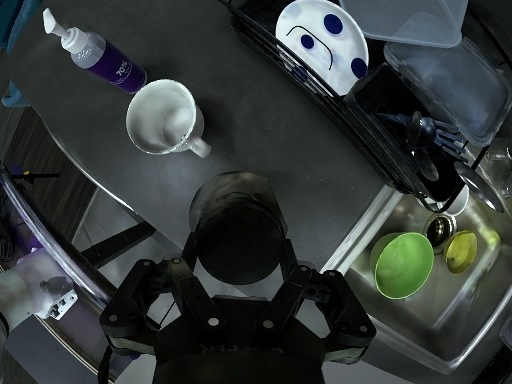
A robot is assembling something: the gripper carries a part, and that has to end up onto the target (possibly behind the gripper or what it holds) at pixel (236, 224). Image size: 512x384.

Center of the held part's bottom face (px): (239, 239)
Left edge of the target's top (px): (204, 224)
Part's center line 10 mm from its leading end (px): (239, 245)
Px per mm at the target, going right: 1.0
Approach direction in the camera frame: [0.02, -0.09, 1.00]
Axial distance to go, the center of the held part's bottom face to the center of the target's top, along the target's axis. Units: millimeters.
Hard to tell from nearly end-on: roughly 26 to 52 mm. A side view would help.
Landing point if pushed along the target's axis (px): (242, 229)
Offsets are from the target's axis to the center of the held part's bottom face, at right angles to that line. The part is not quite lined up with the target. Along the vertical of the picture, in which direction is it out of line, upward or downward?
Downward
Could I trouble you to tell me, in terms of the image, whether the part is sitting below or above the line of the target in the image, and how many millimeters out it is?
Below, 4.0 mm
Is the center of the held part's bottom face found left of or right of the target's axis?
Right
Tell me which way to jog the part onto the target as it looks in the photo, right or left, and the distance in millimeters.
Left, 6.2 millimeters
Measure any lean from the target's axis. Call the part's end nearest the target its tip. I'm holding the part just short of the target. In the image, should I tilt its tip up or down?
Down
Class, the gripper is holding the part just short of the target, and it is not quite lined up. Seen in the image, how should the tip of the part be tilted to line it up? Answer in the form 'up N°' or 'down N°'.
down 8°
